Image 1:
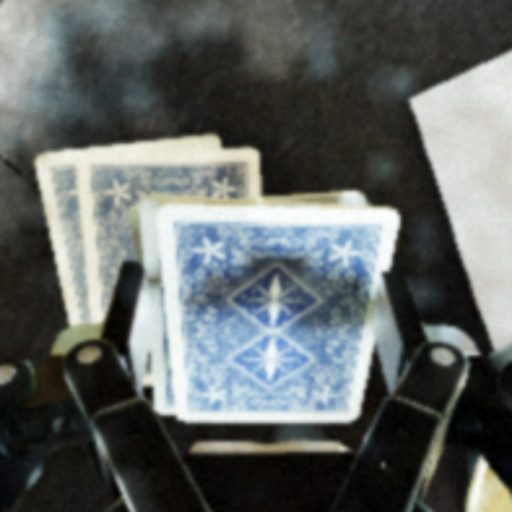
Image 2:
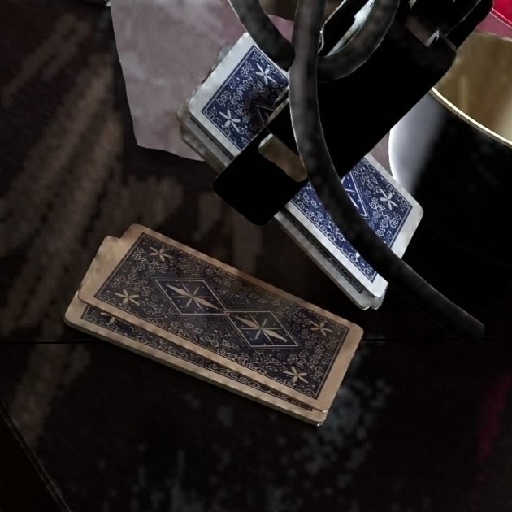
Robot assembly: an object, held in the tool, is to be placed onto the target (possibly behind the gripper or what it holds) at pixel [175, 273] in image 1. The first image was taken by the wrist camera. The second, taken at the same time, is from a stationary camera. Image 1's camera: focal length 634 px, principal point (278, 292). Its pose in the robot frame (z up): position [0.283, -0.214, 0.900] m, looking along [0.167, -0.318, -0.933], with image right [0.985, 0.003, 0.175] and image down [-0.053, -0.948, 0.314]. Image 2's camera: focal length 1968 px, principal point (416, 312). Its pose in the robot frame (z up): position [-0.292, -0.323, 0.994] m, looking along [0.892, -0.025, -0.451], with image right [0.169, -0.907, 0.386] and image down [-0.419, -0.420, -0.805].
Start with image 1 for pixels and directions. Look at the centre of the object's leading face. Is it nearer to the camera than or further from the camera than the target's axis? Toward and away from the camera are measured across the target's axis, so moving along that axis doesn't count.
further
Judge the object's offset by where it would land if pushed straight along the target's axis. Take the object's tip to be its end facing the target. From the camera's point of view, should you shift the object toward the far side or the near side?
The near side
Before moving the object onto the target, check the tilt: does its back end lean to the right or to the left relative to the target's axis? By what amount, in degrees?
left, 12 deg
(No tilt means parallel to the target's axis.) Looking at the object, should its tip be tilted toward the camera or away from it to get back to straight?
away
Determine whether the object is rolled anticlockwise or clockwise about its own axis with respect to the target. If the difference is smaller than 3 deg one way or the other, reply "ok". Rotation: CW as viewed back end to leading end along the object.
ok
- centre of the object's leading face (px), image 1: (258, 319)
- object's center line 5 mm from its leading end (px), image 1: (258, 331)
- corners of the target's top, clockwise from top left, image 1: (73, 150), (261, 147), (262, 377), (96, 389)
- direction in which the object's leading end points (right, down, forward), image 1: [-0.02, -0.66, 0.75]
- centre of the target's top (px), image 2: (226, 312)
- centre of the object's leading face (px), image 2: (298, 175)
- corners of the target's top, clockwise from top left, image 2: (133, 220), (366, 328), (328, 413), (73, 295)
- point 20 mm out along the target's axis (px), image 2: (247, 264)
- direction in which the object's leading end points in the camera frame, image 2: [-0.68, 0.51, 0.52]
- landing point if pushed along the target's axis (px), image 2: (250, 286)
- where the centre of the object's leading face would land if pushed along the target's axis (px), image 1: (240, 276)
